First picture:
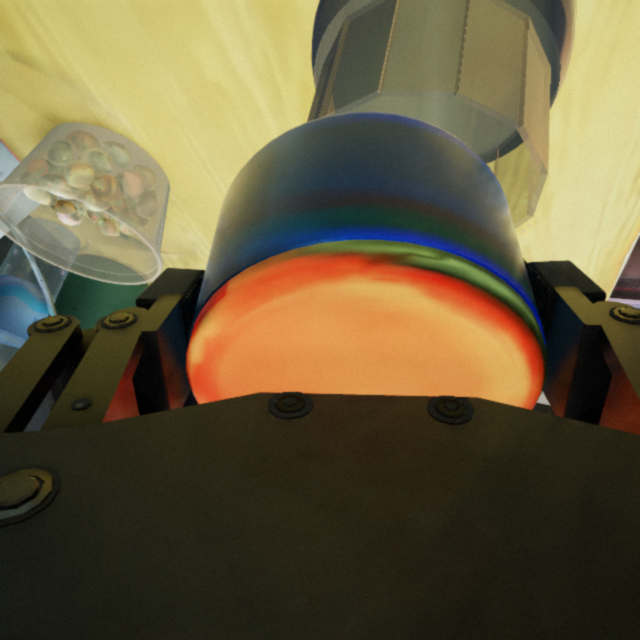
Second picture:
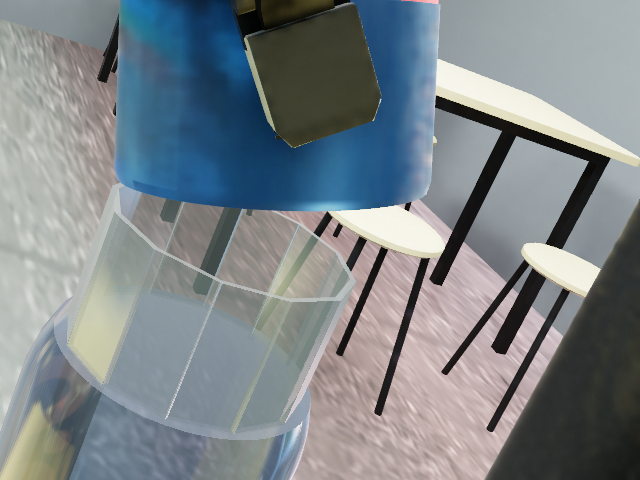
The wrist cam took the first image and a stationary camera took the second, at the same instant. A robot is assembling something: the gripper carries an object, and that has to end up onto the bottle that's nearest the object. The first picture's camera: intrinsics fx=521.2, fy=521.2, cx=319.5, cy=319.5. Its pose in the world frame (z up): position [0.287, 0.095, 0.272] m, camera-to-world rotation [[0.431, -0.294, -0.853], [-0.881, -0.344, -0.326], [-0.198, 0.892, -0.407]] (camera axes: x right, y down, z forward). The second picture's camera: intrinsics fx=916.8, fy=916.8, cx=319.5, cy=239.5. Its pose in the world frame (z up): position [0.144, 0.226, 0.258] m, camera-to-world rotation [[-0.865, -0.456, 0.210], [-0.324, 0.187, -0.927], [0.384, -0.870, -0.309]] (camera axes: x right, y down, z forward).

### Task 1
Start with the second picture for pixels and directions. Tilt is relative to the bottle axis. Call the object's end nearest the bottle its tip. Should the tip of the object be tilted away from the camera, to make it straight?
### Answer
Yes
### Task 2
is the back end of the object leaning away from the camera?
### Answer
yes
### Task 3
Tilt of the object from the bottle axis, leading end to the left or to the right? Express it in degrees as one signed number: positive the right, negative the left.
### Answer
20
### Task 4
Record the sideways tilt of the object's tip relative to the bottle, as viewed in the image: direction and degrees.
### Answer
Right, 20°
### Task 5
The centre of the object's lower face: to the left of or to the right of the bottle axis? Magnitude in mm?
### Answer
right, 2.8 mm
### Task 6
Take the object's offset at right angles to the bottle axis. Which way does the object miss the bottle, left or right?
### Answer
right
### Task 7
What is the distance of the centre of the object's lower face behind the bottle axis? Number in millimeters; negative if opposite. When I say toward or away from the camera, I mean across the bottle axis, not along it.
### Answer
-9.5
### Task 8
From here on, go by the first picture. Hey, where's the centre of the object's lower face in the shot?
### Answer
x=361, y=247
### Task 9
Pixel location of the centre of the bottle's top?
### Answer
x=415, y=189
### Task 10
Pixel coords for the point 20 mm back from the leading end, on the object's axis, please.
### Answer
x=361, y=311
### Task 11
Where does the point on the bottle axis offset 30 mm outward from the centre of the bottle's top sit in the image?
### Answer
x=397, y=301
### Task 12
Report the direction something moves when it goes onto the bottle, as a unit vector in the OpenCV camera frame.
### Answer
[0.20, -0.89, 0.41]
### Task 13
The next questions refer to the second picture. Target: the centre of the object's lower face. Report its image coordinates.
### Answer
x=273, y=179
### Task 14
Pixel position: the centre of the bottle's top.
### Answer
x=236, y=234
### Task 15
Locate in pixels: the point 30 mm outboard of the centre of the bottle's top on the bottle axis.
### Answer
x=288, y=108
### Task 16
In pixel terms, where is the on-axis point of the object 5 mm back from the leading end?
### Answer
x=274, y=154
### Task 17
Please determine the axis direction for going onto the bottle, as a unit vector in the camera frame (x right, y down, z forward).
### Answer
[-0.38, 0.87, 0.31]
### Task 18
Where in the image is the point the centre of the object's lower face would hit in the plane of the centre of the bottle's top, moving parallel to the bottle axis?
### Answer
x=243, y=253
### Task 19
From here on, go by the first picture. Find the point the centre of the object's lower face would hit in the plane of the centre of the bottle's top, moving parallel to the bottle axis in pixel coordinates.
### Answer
x=373, y=186
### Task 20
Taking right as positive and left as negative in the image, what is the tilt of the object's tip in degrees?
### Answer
-8°
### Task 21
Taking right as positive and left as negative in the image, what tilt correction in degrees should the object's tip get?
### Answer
8°
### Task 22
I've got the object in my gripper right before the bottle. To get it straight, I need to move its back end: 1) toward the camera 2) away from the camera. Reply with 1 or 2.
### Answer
2
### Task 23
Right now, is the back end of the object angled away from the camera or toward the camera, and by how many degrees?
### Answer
Toward the camera, 19 degrees
